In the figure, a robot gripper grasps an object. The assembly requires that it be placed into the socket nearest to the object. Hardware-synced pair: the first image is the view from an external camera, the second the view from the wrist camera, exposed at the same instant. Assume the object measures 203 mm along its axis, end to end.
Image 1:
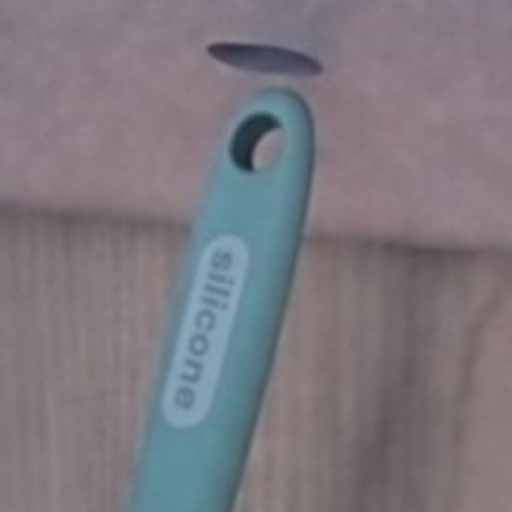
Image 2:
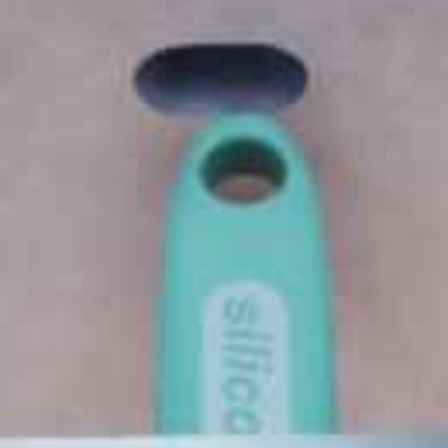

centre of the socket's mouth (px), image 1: (264, 59)
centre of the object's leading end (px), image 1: (283, 88)
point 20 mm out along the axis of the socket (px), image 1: (220, 208)
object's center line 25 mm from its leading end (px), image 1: (235, 282)
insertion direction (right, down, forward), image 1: [0.27, -0.91, 0.33]
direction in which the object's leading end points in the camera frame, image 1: [0.23, -0.94, 0.25]
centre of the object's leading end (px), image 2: (243, 121)
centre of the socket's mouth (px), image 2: (220, 81)
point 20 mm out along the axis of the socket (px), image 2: (222, 245)
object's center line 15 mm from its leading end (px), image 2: (244, 254)
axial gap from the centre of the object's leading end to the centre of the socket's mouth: 2.6 mm
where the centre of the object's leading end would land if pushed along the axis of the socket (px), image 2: (242, 101)
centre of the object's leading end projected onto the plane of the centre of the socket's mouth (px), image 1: (288, 69)

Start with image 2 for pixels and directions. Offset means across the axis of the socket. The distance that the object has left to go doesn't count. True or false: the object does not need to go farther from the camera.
True

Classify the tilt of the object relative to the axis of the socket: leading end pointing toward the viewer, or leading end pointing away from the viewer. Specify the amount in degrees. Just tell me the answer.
5 deg toward

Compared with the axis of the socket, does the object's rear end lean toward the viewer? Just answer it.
no
